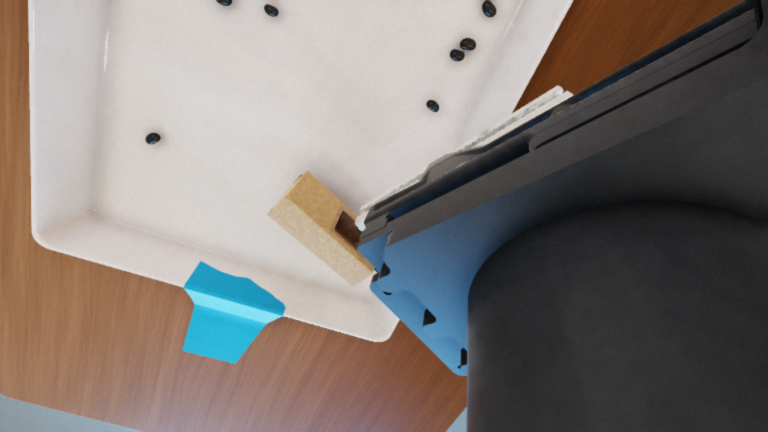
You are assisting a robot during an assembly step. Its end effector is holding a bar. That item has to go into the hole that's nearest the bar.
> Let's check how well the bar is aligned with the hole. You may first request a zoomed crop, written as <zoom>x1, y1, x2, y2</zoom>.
<zoom>280, 180, 380, 280</zoom>
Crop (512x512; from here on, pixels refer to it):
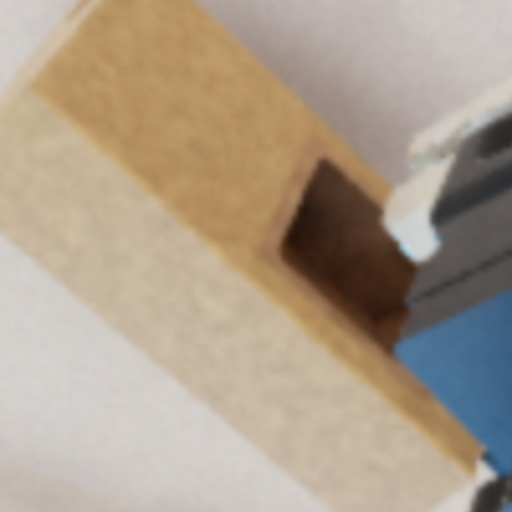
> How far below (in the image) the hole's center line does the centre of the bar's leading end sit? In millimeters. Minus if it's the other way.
3.1
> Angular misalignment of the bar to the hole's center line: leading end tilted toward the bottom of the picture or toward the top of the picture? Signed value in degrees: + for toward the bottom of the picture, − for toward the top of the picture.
-6
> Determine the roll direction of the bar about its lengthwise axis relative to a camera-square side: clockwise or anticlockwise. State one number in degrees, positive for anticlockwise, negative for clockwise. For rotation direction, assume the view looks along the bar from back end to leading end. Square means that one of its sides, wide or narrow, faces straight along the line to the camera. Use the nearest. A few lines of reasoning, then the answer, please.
Across its leading end, its midline runs from [399, 175] to [501, 290]
Square to the camera, that would run from [410, 162] to [492, 305]
So it's rolled about 23° anticlockwise
Answer: 23
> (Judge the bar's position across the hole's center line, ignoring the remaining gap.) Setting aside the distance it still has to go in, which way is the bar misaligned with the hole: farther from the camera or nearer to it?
Farther
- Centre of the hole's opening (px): [368, 263]
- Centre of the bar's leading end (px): [451, 234]
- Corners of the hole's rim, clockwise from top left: [322, 152], [449, 272], [418, 382], [275, 254]
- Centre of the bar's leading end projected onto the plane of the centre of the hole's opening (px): [394, 276]
